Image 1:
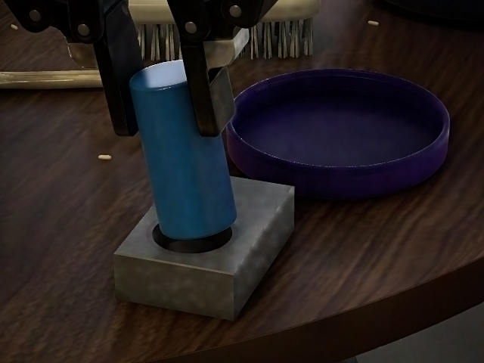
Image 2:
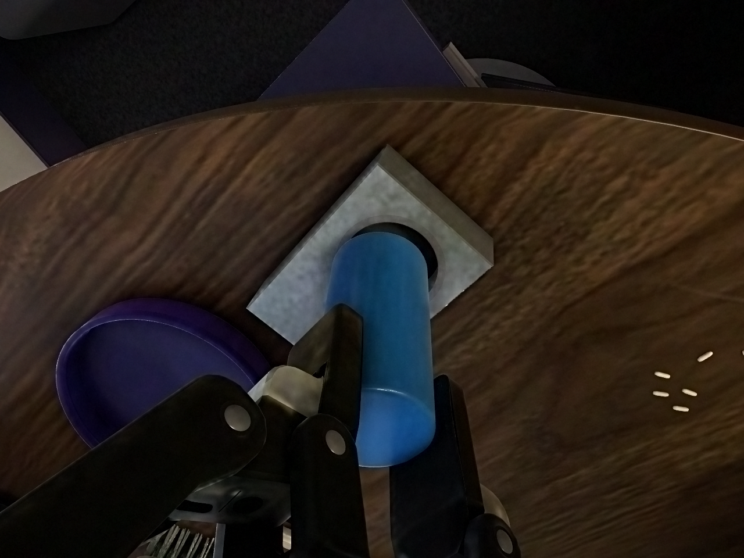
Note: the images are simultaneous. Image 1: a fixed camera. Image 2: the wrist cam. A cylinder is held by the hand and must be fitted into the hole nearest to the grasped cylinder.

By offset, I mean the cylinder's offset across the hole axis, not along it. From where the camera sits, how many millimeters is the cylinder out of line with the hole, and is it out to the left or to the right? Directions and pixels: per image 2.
3 mm, to the left
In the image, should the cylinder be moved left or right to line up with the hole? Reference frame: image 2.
Right
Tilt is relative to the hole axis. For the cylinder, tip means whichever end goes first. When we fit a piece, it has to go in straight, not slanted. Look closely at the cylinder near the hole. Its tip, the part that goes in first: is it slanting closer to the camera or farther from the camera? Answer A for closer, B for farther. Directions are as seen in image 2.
A
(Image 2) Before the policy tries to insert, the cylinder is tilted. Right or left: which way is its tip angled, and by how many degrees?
Left, 9.4 degrees
